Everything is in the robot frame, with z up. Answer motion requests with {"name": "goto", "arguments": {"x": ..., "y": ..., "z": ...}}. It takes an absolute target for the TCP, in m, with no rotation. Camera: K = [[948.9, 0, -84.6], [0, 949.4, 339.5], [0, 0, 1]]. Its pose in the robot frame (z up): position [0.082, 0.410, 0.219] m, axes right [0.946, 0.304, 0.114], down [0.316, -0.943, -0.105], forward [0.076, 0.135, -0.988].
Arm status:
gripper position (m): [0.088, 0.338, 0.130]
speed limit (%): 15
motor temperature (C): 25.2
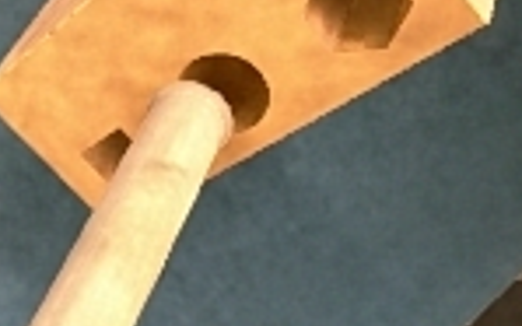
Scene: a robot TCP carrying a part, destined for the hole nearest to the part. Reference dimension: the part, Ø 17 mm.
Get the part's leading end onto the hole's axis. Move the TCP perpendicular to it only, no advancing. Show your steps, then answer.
Now at [0.088, 0.338, 0.130]
Move by [0.003, 0.002, 0.007]
x: 0.088 + 0.003 = 0.091
y: 0.338 + 0.002 = 0.340
z: 0.130 + 0.007 = 0.137
=> {"name": "goto", "arguments": {"x": 0.091, "y": 0.340, "z": 0.137}}
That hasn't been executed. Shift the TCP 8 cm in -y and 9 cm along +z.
{"name": "goto", "arguments": {"x": 0.088, "y": 0.258, "z": 0.220}}
